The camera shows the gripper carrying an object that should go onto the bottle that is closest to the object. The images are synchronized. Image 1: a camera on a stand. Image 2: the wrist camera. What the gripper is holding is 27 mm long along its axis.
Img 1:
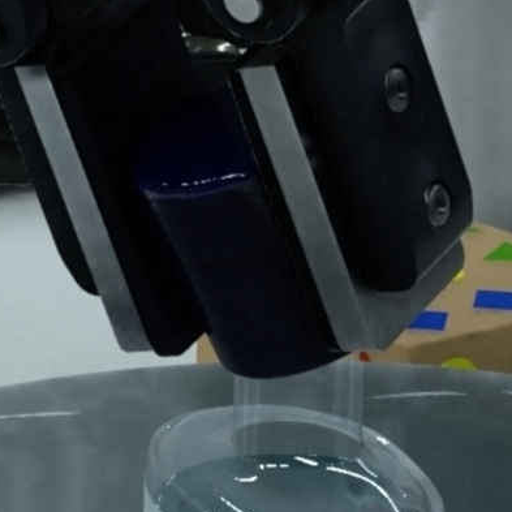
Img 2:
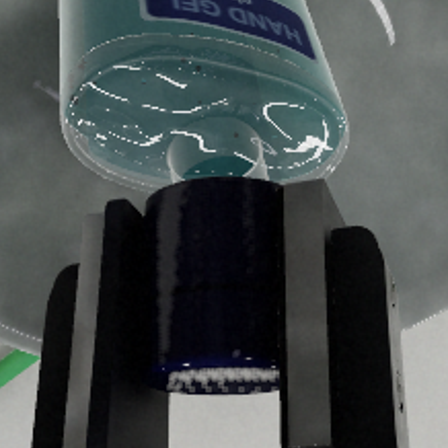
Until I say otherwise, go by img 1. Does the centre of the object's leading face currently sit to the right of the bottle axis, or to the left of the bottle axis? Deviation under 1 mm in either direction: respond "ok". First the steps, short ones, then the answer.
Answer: Leading end at (313, 319), bottle at (295, 440)
Gap along the axis ≈ 14.4 mm
Pushed straight on, it lands at (310, 436)
Its miss has a component of 14.9 px to the right
Scale that way ≈ 8.62 px/mm
Offset = 14.9 / 8.62 = 1.7 mm
Answer: Right

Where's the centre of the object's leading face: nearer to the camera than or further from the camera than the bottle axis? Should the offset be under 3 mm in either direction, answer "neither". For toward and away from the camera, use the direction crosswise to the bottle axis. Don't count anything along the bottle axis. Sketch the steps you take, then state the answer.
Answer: Img 1: leading end at (313, 319), bottle at (295, 440)
Img 2: leading end at (224, 204), bottle at (213, 153)
Let g be the gap along the axis, d the offset away from img 1's camera, and s the offset to the right in img 1
s ≈ 1.7 mm
In img 1 it looks 14.1 mm out along the axis: 0.94 g + 0.34 d = 14.1
In img 2 it looks 8.0 mm out along the axis: 0.68 g - 0.55 d - 0.5 s = 8.0
Solving: g = 14.4 mm, d = 1.7 mm
Answer: neither

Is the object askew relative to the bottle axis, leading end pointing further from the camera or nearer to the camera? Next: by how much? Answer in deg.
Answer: Further, 12 degrees
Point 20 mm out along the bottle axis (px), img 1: (299, 276)
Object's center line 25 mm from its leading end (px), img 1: (232, 139)
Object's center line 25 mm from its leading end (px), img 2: (226, 371)
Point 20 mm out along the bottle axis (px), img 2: (230, 242)
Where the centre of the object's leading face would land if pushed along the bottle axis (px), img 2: (212, 142)

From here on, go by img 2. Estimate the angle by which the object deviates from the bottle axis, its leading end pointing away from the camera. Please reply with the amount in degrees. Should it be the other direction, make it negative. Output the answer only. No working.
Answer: -24
